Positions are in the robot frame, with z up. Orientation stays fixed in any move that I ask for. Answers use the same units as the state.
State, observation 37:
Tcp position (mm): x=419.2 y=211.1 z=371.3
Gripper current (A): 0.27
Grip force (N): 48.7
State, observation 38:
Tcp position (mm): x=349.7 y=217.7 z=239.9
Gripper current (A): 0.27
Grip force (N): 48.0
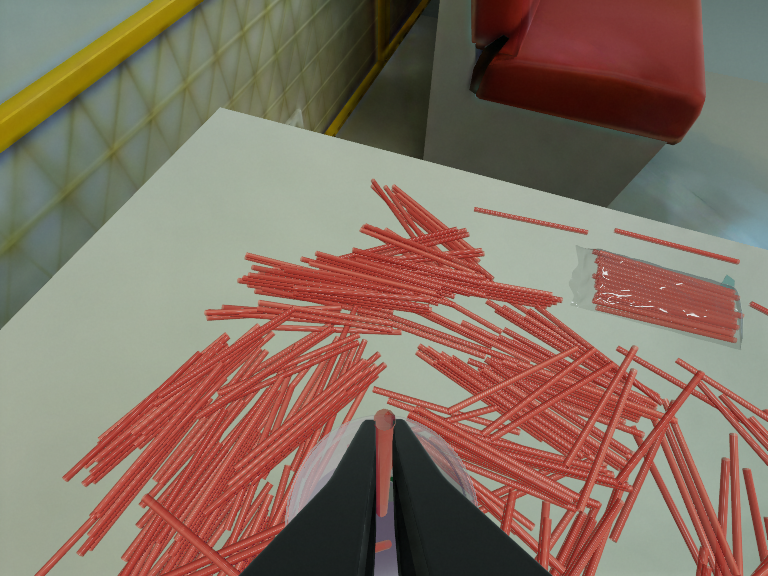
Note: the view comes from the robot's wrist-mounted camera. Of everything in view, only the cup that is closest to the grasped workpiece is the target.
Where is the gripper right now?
x=349.7 y=217.7 z=239.9
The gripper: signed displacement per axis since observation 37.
x=-69.5 y=6.6 z=-131.4
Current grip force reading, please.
48.0 N
